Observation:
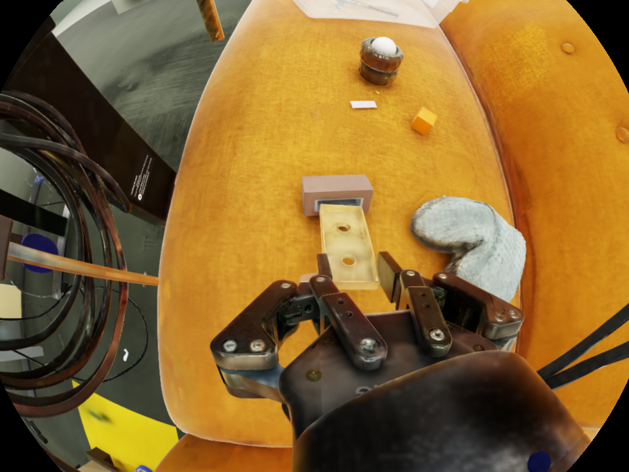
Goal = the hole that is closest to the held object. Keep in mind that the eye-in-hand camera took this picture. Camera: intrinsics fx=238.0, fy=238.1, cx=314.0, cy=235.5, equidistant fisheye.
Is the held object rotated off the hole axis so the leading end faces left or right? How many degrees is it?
Right, 5.4°

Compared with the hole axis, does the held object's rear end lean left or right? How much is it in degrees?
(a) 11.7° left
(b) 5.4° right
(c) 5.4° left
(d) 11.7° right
c

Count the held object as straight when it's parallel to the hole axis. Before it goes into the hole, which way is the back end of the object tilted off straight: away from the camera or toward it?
The back end is tilted 3.2° toward the camera.

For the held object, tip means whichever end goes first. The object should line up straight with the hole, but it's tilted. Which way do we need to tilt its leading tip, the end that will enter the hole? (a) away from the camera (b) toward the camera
b
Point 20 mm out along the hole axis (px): (343, 218)
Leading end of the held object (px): (340, 208)
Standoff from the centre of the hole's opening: 8.3 mm
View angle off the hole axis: 40.4°
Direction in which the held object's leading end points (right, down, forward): [-0.02, -0.70, 0.71]
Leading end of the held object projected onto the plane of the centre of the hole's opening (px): (338, 203)

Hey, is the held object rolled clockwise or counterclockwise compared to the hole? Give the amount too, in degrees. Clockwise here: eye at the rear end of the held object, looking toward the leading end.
Clockwise, 3.3°

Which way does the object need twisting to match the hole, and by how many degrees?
Counterclockwise, 3.3°

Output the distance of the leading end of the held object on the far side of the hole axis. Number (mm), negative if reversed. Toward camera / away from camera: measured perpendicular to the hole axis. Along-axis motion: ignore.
-1.7
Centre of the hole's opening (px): (339, 204)
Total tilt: 6.3°
